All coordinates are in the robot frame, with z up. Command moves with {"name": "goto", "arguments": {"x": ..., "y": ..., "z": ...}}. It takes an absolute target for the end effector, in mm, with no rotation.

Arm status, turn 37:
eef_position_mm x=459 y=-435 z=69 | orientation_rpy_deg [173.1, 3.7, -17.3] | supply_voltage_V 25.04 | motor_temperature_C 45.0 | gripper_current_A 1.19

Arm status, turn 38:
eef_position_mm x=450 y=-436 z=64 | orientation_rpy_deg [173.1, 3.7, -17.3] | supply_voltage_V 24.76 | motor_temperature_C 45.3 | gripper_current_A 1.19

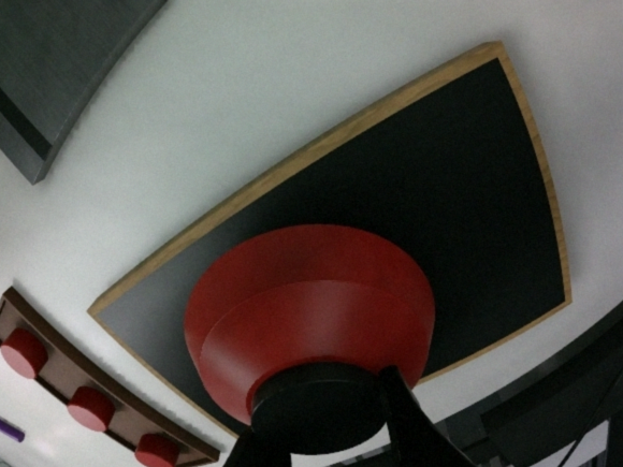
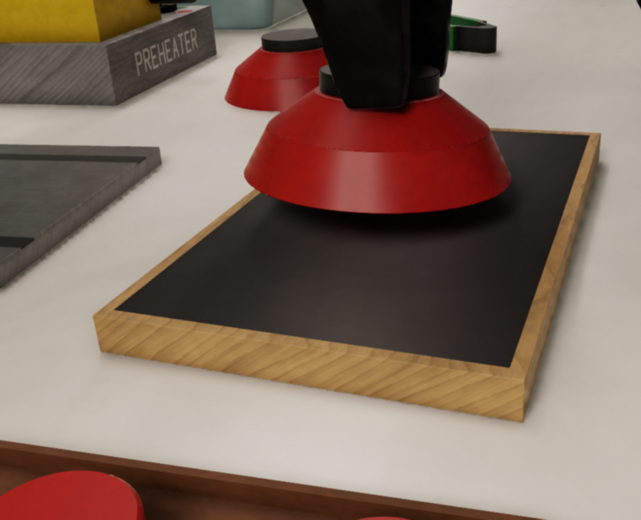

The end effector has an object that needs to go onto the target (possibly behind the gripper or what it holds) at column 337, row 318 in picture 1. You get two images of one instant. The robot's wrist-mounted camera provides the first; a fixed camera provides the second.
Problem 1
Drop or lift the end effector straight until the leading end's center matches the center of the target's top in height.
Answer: {"name": "goto", "arguments": {"x": 450, "y": -436, "z": 47}}
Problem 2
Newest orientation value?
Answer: [173.1, 3.7, -17.3]
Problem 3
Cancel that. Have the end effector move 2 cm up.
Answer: {"name": "goto", "arguments": {"x": 450, "y": -436, "z": 84}}
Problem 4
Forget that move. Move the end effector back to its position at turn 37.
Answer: {"name": "goto", "arguments": {"x": 459, "y": -435, "z": 69}}
